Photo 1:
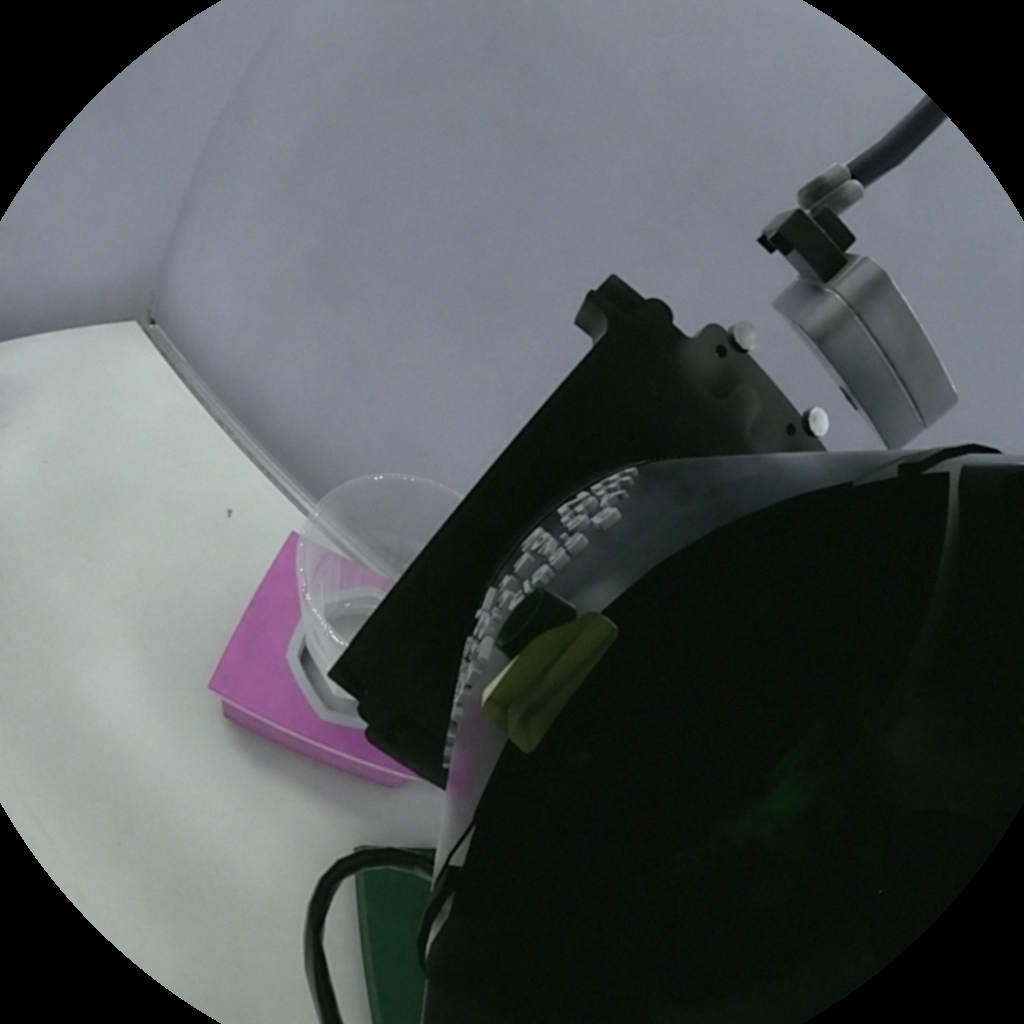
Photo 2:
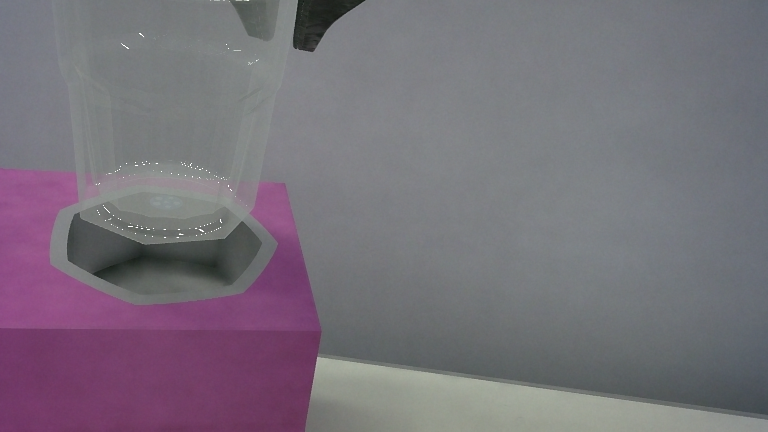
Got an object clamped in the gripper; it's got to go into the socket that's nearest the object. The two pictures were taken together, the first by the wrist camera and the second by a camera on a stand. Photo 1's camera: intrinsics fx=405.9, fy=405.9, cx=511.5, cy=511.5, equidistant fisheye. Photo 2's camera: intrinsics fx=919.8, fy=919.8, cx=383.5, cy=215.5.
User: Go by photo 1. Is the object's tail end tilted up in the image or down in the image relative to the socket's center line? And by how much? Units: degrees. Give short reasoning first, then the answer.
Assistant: Leading end at [368, 647]
10 mm back along its center line: [372, 641]
If it were straight, that would be at [372, 642]
The difference has a component of 1.2 px up in the image
At about 1.84 px/mm, that's 1.2 / 1.84 = 0.7 mm
Its tail end leans asin(0.7 / 10) = 4° that way, so its leading end points down in the image
Final answer: up, 4°
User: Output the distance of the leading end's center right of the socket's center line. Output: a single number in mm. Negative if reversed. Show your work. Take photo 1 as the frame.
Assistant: Leading end at [368, 647], socket at [364, 655]
Gap along the axis ≈ 14.7 mm
Pushed straight in, it lands at [364, 654]
Its miss has a component of 0.1 px right
Scale that way ≈ 1.75 px/mm
Offset = 0.1 / 1.75 = 0.1 mm
Final answer: +0.1
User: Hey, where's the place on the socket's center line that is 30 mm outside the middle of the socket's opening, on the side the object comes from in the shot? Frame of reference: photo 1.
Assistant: [373, 641]
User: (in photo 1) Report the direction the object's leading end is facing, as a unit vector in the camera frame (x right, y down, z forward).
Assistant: [-0.47, 0.59, 0.65]
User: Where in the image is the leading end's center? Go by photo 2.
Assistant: [166, 205]
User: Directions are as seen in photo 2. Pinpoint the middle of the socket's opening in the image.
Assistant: [164, 239]
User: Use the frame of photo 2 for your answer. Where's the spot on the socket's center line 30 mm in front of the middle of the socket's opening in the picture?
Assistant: [168, 171]
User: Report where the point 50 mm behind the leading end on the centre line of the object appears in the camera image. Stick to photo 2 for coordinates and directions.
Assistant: [172, 80]
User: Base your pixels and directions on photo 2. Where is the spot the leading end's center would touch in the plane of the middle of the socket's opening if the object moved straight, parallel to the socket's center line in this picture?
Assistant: [163, 238]
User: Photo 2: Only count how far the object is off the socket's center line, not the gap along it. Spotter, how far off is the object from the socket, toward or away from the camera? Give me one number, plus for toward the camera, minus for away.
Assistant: -0.9 mm
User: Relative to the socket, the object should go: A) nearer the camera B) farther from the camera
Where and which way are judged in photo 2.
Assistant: A
